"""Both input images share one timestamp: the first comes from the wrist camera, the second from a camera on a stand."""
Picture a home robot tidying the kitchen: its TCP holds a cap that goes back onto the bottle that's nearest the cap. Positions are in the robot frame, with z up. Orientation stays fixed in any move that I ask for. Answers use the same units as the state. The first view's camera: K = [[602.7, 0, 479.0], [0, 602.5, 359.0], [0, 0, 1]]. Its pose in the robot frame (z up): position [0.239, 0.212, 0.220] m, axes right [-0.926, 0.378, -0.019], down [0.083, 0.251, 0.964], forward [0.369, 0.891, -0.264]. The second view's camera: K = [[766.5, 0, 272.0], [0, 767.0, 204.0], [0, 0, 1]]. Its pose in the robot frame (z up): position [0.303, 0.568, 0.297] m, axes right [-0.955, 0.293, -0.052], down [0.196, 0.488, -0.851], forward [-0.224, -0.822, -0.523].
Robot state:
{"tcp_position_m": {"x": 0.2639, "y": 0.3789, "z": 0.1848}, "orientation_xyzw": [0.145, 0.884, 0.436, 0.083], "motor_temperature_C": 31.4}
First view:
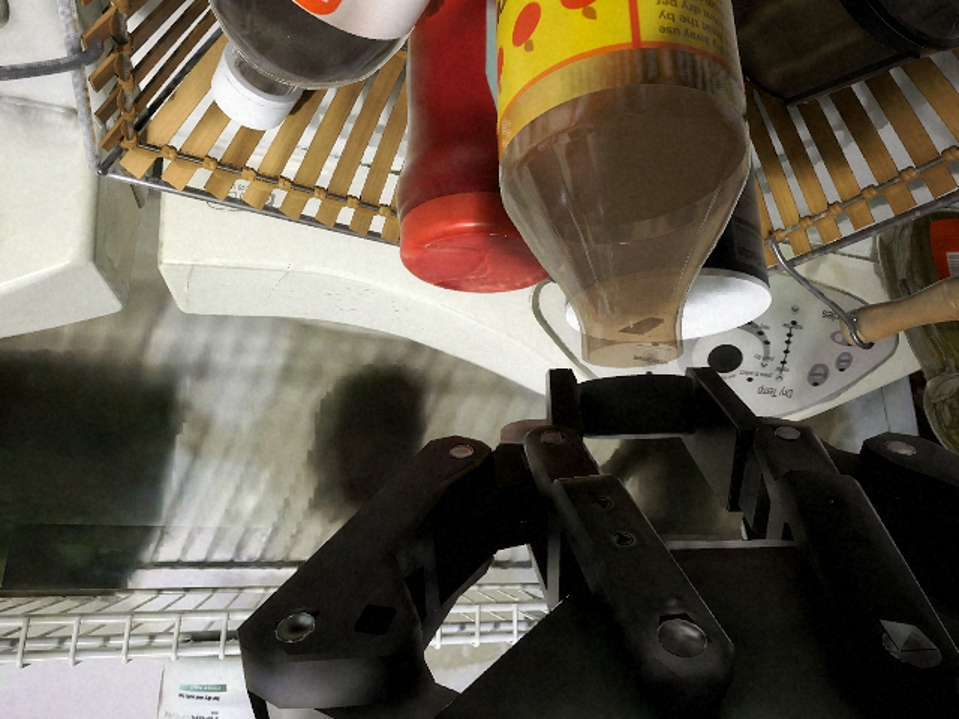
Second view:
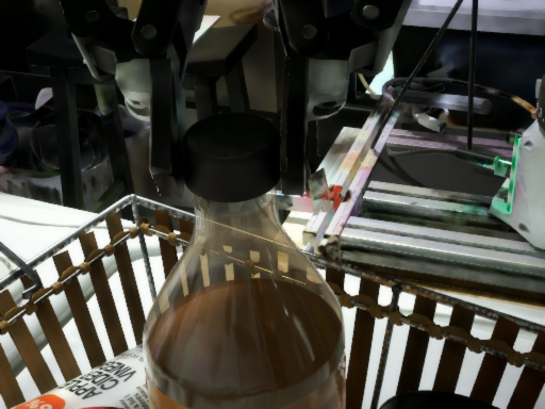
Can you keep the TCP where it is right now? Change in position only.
{"x": 0.0000, "y": 0.0000, "z": 0.0000}
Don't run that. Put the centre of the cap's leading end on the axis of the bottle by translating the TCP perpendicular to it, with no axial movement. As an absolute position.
{"x": 0.2639, "y": 0.3795, "z": 0.1848}
